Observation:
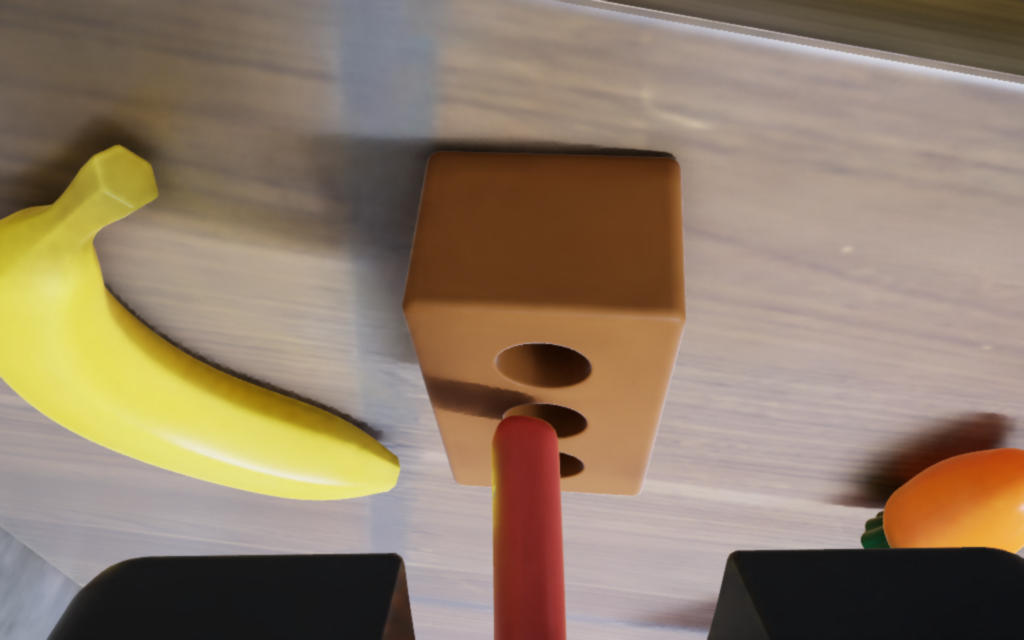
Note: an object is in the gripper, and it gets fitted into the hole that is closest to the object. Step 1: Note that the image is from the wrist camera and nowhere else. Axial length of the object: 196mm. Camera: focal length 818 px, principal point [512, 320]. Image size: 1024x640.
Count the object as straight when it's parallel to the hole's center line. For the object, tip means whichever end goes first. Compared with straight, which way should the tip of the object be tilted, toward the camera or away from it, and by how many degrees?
Toward the camera, 9.9°
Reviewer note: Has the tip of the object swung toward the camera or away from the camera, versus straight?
The tip has swung 9.9° away from the camera.
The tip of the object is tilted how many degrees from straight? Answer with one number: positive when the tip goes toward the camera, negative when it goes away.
-9.9°
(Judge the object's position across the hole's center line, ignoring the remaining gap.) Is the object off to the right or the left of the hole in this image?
The left
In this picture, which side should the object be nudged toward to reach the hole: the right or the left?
It should be nudged toward the right.
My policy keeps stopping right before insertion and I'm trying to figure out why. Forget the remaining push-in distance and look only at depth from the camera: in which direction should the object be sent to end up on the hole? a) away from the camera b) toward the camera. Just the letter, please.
a
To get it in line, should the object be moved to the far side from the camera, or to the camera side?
To the far side from the camera, 6.9 mm.
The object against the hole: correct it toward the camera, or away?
away
